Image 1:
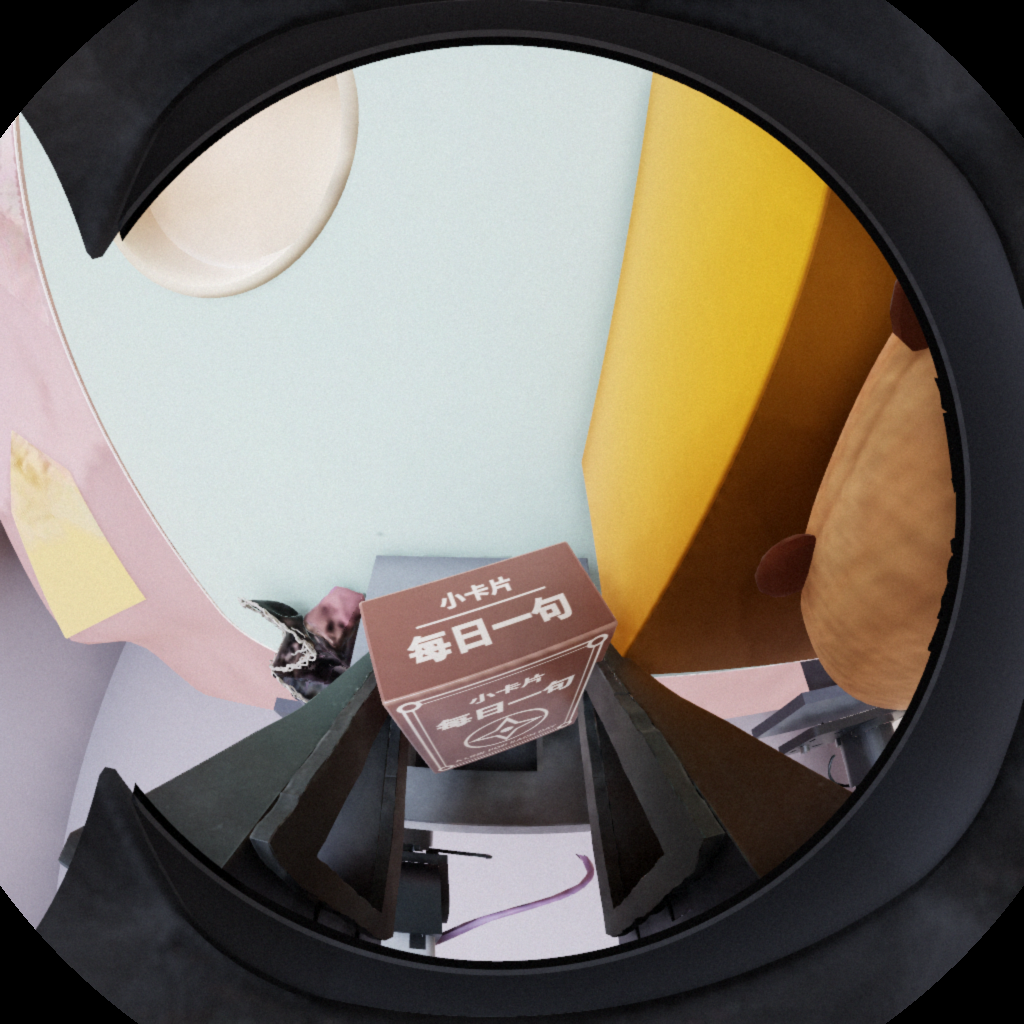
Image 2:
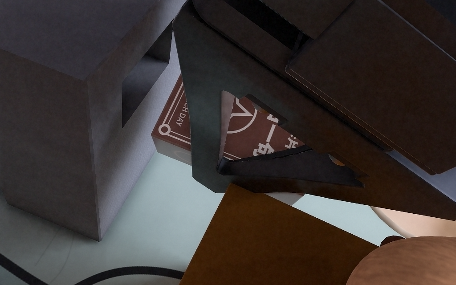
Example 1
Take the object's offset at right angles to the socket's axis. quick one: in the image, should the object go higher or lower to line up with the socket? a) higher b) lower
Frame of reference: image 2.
a
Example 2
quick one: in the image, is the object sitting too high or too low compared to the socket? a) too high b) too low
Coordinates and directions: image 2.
b
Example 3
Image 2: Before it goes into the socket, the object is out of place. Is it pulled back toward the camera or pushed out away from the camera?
Pulled back
